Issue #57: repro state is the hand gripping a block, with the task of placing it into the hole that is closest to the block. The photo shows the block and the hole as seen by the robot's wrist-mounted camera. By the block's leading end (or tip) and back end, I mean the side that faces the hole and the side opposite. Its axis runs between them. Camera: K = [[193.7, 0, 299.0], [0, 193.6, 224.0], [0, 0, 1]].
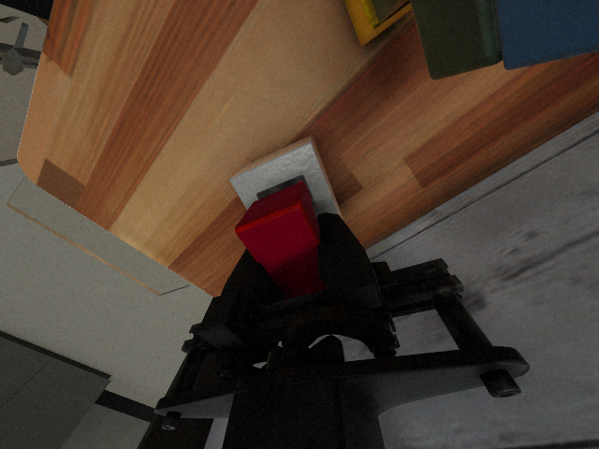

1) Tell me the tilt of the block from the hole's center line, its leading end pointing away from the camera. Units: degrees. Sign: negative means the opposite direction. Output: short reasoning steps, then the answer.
Leading end at (301, 234)
20 mm back along its center line: (299, 257)
If it were straight, that would be at (298, 257)
The difference has a component of 0.0 px toward the camera
At about 1.59 px/mm, that's 0.0 / 1.59 = 0.0 mm
Its back end leans asin(0.0 / 20) = 0° that way
=> 0

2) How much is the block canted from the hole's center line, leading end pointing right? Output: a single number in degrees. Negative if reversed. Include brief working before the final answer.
Leading end at (301, 234)
20 mm back along its center line: (299, 257)
If it were straight, that would be at (298, 257)
The difference has a component of 0.4 px right
At about 2.05 px/mm, that's 0.4 / 2.05 = 0.2 mm
Its back end leans asin(0.2 / 20) = 1° that way, so its leading end points left
=> -1

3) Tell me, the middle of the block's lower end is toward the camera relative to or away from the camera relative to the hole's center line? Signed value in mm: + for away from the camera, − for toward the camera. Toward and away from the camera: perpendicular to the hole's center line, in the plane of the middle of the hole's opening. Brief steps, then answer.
Leading end at (301, 234), hole at (299, 226)
Gap along the axis ≈ 14.1 mm
Pushed straight in, it lands at (302, 222)
Its miss has a component of 3.5 px toward the camera
Scale that way ≈ 1.34 px/mm
Offset = 3.5 / 1.34 = 2.6 mm
=> -2.6

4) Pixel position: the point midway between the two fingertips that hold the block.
(299, 240)

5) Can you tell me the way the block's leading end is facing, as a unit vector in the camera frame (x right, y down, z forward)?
[0.06, -0.50, 0.86]

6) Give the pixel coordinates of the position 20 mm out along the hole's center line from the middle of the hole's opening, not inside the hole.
(296, 244)

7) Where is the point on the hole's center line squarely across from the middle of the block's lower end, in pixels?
(297, 238)
